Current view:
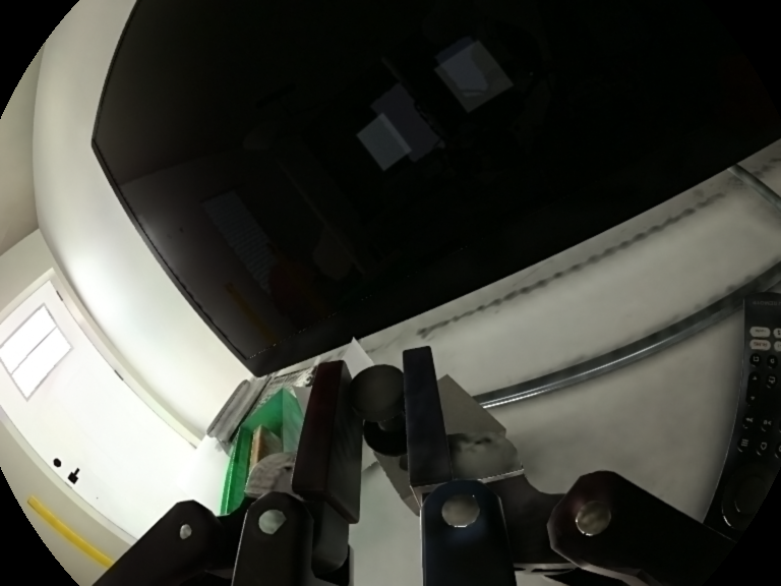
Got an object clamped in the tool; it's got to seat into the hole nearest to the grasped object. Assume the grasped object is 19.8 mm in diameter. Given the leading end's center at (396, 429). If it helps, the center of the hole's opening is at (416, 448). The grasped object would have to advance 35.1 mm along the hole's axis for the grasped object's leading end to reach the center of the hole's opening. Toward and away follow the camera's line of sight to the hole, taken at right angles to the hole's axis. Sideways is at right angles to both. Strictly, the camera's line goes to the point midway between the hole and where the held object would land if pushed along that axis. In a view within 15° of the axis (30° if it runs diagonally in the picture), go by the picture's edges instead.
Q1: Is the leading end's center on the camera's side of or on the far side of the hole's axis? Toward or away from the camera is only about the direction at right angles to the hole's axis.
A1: camera's side
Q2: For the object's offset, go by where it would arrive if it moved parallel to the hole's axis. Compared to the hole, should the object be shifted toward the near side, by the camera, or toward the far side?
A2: Toward the far side, 9.6 mm.
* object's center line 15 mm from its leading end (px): (383, 401)
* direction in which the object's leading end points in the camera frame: [0.25, 0.82, 0.52]
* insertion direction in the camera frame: [0.26, 0.81, 0.52]
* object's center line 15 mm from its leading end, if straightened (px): (382, 402)
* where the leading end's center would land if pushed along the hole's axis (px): (418, 470)
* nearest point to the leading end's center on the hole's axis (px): (395, 403)
